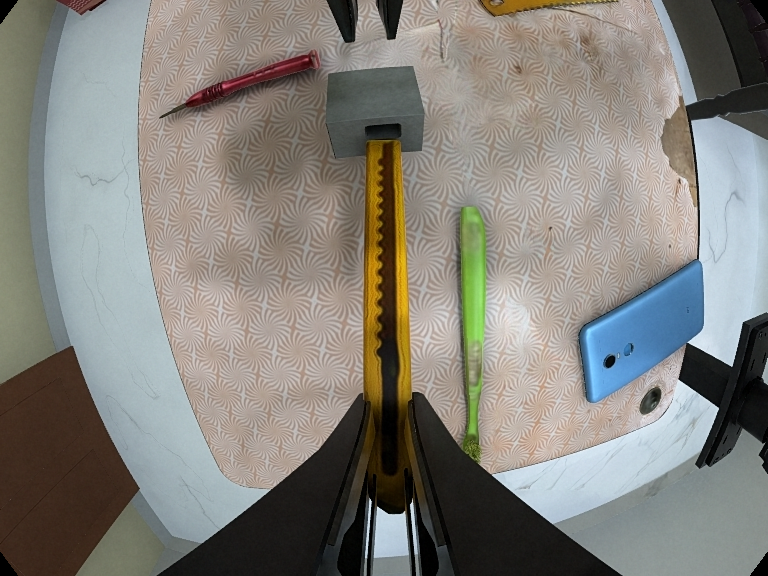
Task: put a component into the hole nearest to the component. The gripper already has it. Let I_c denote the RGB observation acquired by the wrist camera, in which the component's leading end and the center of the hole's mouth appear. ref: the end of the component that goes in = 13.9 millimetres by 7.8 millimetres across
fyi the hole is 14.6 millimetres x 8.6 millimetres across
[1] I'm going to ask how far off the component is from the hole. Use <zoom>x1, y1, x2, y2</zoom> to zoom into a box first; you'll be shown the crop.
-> <zoom>300, 110, 450, 260</zoom>
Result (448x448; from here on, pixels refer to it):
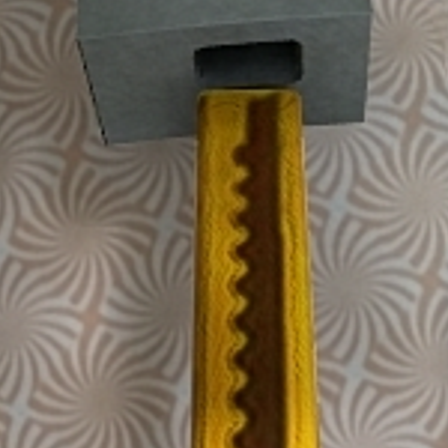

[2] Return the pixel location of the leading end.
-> [248, 105]

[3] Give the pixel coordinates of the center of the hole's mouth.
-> [248, 65]

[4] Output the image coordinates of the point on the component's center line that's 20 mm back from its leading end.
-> [250, 215]

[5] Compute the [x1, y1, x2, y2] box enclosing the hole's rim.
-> [191, 38, 303, 90]

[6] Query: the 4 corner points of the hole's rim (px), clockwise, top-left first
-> [191, 48], [303, 38], [303, 82], [197, 90]

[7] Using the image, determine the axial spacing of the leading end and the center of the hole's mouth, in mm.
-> 2.7

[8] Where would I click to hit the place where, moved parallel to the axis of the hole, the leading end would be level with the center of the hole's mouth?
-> [247, 91]

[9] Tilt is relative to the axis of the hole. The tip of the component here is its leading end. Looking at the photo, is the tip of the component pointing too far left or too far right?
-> It's pointing too far right.

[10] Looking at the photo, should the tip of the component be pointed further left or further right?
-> It should be pointed further left.

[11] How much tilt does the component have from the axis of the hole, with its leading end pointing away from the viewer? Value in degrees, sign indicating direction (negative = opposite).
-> 3.1

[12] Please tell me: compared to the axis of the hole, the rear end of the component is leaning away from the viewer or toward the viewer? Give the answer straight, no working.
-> toward

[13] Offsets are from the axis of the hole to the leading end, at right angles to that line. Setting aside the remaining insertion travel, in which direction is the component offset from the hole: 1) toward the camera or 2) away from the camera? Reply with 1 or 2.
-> 2

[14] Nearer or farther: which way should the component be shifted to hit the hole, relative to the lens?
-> Nearer

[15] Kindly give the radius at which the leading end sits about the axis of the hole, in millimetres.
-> 5.4
